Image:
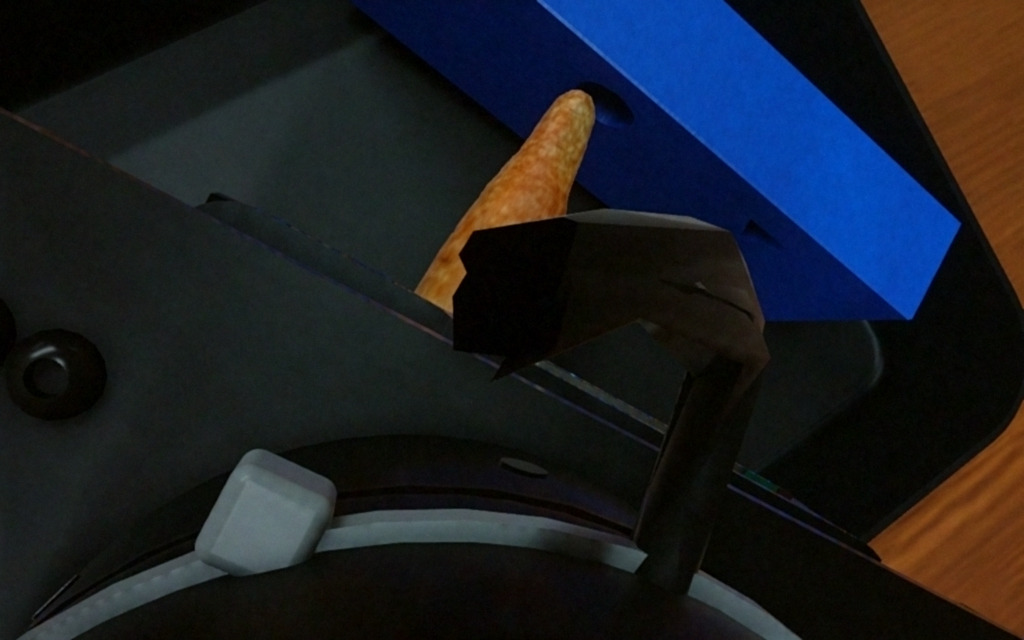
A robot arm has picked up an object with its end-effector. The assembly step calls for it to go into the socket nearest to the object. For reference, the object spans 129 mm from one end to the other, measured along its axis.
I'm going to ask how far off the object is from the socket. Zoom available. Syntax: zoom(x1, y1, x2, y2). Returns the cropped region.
zoom(420, 0, 740, 320)
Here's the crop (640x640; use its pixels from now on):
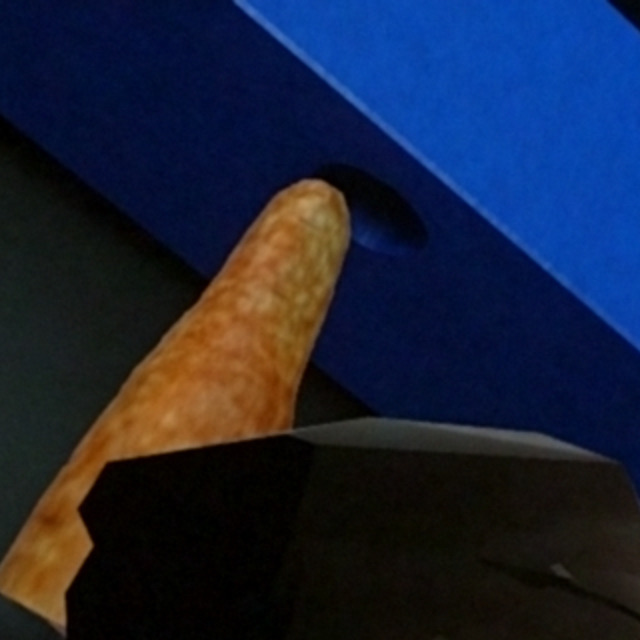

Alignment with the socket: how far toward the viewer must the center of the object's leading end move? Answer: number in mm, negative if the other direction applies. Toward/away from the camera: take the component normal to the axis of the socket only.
-6.6

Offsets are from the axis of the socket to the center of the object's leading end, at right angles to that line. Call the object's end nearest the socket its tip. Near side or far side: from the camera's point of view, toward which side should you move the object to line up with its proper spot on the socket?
Far side

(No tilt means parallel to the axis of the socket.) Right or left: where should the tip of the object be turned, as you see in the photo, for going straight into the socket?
right

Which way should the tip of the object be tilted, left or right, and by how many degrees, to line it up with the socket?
Right, 5 degrees

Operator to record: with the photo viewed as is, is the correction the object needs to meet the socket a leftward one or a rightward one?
Rightward

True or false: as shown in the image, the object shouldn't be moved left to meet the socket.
True

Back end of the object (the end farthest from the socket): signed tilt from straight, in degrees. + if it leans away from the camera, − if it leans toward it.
6°

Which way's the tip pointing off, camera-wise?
Toward the camera.

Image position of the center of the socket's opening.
(367, 211)

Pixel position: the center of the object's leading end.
(329, 183)

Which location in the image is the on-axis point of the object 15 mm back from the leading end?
(258, 320)

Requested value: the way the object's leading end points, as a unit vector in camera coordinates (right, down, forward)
[0.46, -0.89, 0.09]

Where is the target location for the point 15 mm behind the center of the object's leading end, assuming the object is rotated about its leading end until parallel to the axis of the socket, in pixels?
(248, 308)
